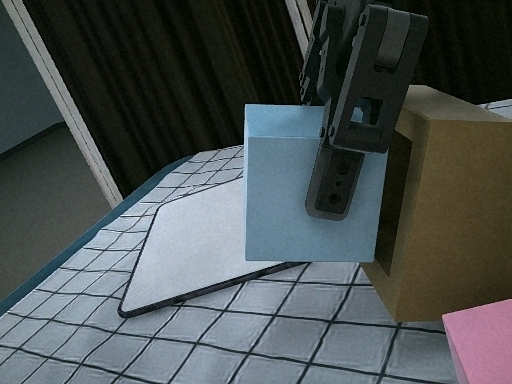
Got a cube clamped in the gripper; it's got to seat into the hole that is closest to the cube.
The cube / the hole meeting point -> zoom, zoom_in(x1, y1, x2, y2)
zoom_in(150, 74, 460, 384)
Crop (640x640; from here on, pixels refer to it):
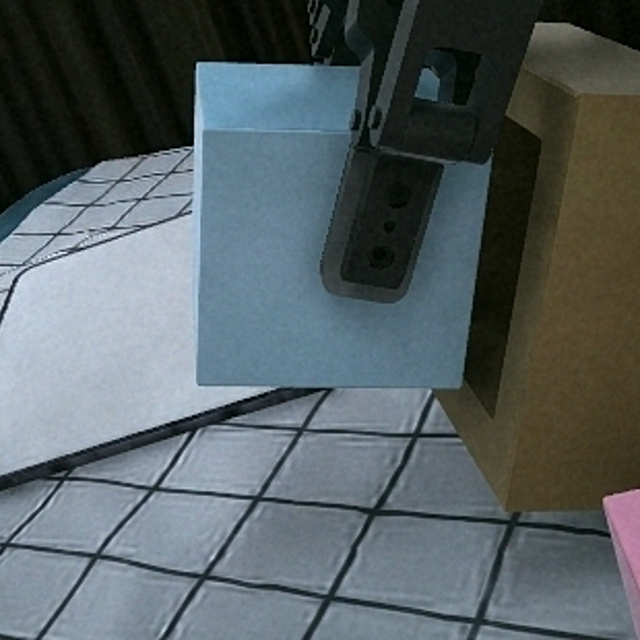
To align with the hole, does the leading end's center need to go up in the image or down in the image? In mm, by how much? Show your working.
Leading end at [447, 218], hole at [467, 234]
Gap along the axis ≈ 5.5 mm
Pushed straight in, it lands at [465, 218]
Its miss has a component of 15.9 px up in the image
Scale that way ≈ 3.54 px/mm
Offset = 15.9 / 3.54 = 4.5 mm
=> 4.5 mm down
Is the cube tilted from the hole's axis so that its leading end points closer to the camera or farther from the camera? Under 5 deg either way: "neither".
neither
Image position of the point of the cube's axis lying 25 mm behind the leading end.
[359, 217]
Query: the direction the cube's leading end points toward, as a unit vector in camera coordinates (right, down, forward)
[1.00, 0.01, 0.05]
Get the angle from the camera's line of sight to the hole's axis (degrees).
70
